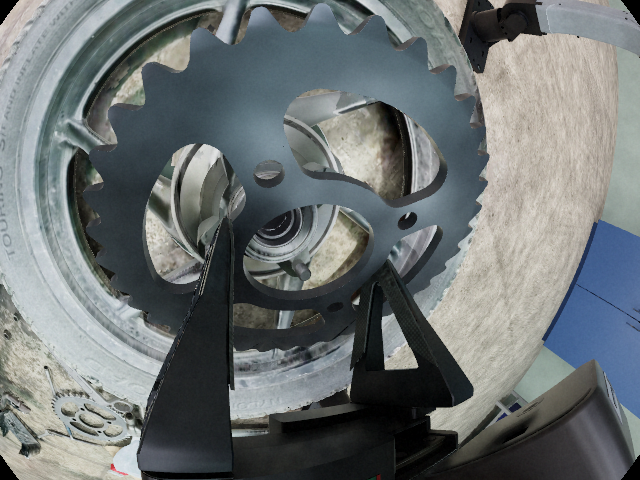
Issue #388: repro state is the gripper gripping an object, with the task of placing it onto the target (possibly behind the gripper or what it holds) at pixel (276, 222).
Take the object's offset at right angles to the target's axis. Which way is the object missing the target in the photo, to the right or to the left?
It's missing it to the right.
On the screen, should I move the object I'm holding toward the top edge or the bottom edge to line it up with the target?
bottom
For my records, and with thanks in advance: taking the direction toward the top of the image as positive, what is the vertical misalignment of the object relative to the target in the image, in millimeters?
+1 mm
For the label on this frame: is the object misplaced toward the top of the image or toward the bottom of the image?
Top
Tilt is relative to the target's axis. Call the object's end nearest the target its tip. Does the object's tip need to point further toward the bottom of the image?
Yes
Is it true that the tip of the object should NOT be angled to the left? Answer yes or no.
no
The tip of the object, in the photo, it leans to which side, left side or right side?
right
